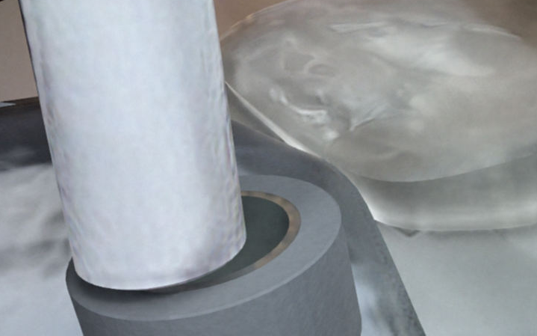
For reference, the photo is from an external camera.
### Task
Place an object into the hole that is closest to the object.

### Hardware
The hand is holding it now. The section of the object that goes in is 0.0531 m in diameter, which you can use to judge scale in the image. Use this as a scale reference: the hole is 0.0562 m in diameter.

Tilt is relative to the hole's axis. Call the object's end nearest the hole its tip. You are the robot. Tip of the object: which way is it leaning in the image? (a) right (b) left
b
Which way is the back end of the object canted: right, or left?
It's canted right.
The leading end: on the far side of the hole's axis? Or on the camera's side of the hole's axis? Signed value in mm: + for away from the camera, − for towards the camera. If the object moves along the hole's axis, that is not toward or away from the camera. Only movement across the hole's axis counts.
-8
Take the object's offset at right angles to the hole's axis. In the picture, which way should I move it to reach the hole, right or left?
right
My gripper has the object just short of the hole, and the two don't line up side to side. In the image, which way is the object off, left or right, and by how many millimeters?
Left, 13 mm
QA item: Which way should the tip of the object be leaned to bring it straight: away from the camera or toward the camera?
The tip should be leaned 3° away from the camera.
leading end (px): (161, 250)
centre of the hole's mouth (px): (202, 236)
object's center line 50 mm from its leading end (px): (133, 93)
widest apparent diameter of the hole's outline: 177 px
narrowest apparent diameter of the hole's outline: 80 px
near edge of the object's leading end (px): (170, 288)
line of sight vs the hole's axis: 63 deg
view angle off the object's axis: 66 deg
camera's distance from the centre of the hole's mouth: 28.2 cm
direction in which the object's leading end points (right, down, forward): [0.12, 0.94, 0.33]
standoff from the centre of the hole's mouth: 3 mm
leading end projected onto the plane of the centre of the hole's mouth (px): (164, 259)
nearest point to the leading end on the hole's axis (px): (200, 228)
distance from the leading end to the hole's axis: 15 mm
